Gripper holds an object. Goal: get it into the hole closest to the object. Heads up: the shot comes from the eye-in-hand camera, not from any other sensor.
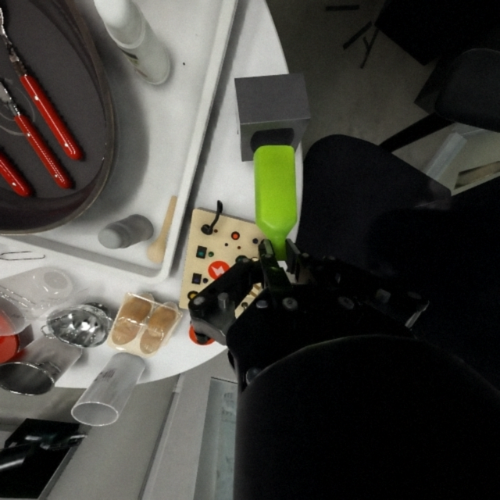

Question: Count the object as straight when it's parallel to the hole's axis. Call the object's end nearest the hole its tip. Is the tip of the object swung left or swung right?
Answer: It's swung right.
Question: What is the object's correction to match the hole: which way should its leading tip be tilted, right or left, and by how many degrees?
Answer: Left, 6 degrees
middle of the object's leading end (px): (273, 155)
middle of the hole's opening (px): (271, 141)
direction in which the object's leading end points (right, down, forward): [-0.02, -1.00, 0.08]
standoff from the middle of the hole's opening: 16.3 mm
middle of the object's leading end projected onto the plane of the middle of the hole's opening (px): (271, 141)
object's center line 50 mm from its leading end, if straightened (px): (279, 198)
